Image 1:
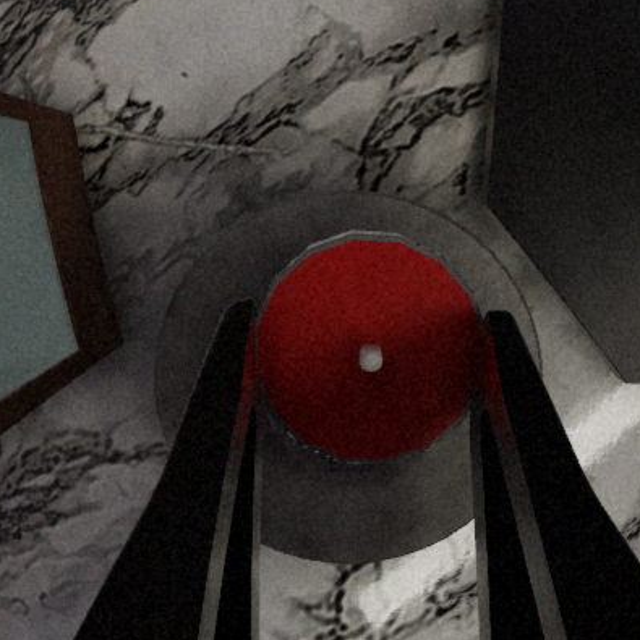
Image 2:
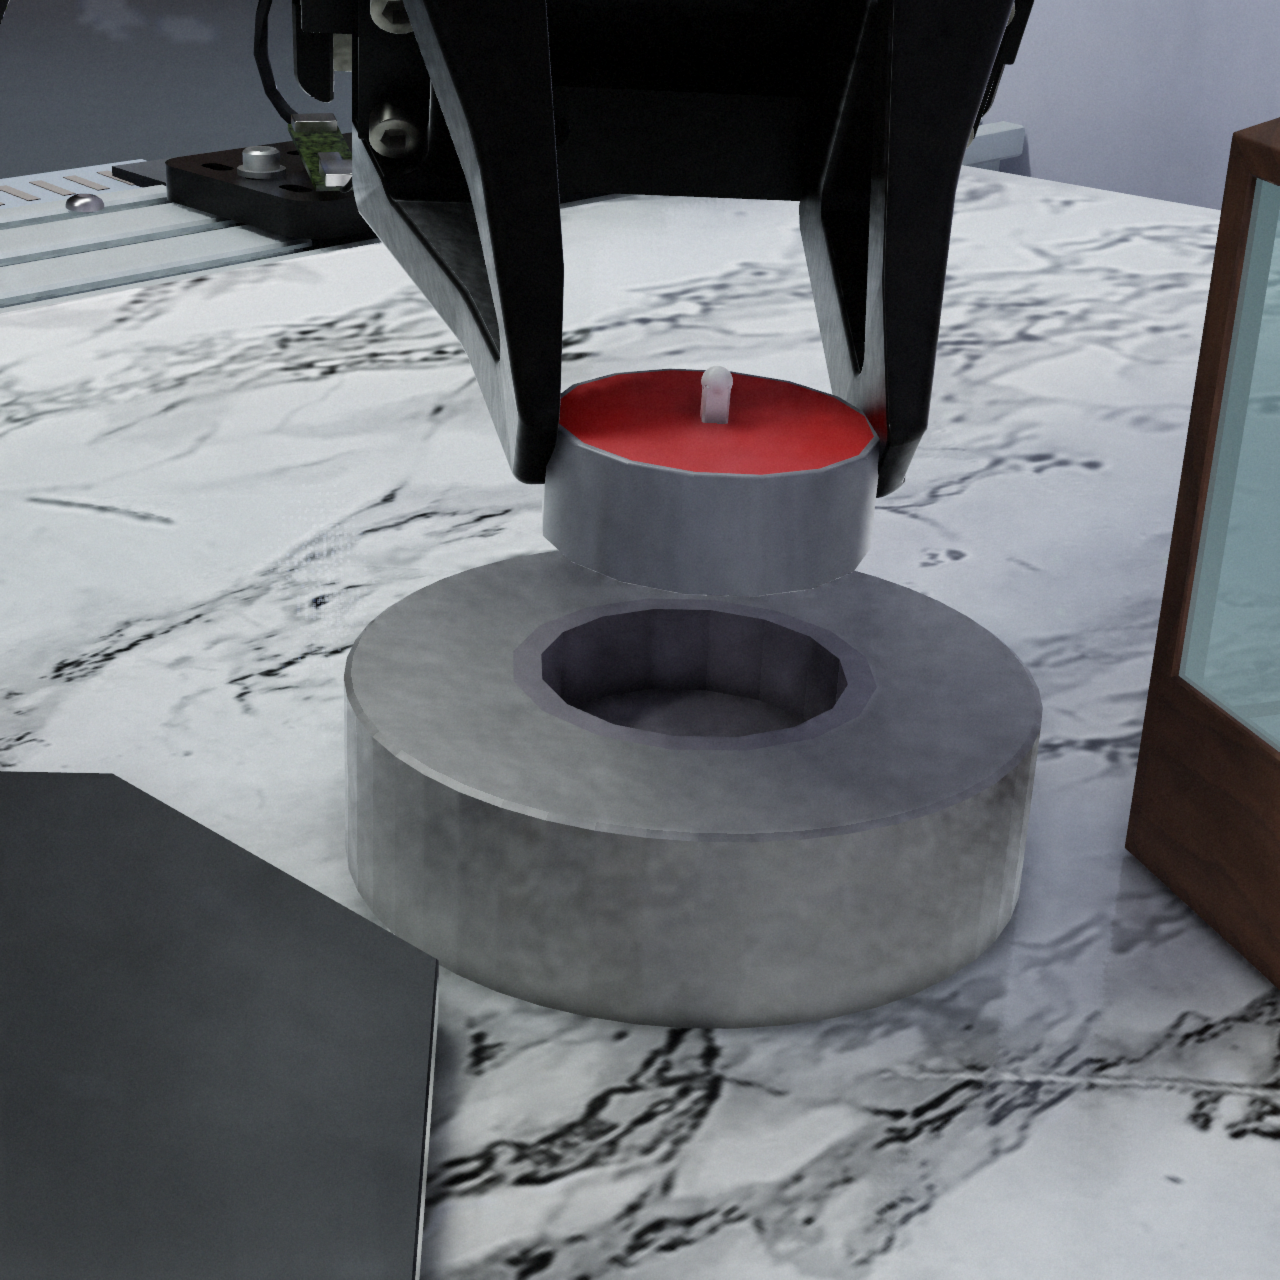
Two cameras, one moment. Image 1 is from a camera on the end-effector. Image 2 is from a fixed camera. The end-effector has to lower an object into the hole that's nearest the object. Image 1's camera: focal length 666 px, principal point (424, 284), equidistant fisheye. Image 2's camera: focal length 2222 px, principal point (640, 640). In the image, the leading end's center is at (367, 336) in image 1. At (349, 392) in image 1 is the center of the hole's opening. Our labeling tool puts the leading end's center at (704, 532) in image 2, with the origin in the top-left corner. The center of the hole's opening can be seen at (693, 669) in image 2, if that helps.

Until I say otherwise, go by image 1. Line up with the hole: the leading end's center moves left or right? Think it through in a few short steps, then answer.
Leading end at (367, 336), hole at (349, 392)
Gap along the axis ≈ 25.9 mm
Pushed straight in, it lands at (361, 312)
Its miss has a component of 13.1 px right
Scale that way ≈ 4.53 px/mm
Offset = 13.1 / 4.53 = 2.9 mm
Final answer: Left
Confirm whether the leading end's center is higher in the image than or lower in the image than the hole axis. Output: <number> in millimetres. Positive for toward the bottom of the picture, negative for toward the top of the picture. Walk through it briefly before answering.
Leading end at (367, 336), hole at (349, 392)
Gap along the axis ≈ 25.9 mm
Pushed straight in, it lands at (361, 312)
Its miss has a component of 79.7 px toward the top of the picture
Scale that way ≈ 4.4 px/mm
Offset = 79.7 / 4.4 = 18.1 mm
Final answer: -18.1
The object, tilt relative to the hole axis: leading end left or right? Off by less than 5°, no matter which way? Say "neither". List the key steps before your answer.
Leading end at (367, 336)
20 mm back along its center line: (371, 362)
If it were straight, that would be at (373, 363)
The difference has a component of 2.7 px left
At about 6.63 px/mm, that's 2.7 / 6.63 = 0.4 mm
Its back end leans asin(0.4 / 20) = 1° that way, so its leading end points right
Final answer: neither
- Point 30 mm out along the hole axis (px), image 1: (354, 439)
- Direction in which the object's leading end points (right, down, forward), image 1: [-0.12, -0.12, 0.99]
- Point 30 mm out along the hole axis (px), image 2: (706, 448)
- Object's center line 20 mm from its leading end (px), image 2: (718, 368)
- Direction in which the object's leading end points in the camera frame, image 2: [-0.07, 0.91, 0.41]
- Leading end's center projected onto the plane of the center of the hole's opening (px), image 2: (692, 731)
